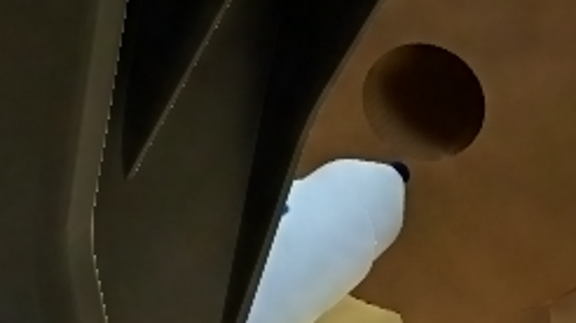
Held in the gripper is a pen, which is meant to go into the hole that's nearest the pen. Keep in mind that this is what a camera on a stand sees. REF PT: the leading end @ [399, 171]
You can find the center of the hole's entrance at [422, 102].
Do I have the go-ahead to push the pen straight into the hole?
No. Swing the pen's tail end 4° toward the bottom of the picture, pivoting on its leading end. Move the pen 0.14 cm left and 0.36 cm toward the top of the picture. Then guide it straight in.
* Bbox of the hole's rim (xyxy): [362, 43, 485, 161]
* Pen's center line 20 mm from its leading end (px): [324, 230]
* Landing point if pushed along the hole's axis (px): [432, 141]
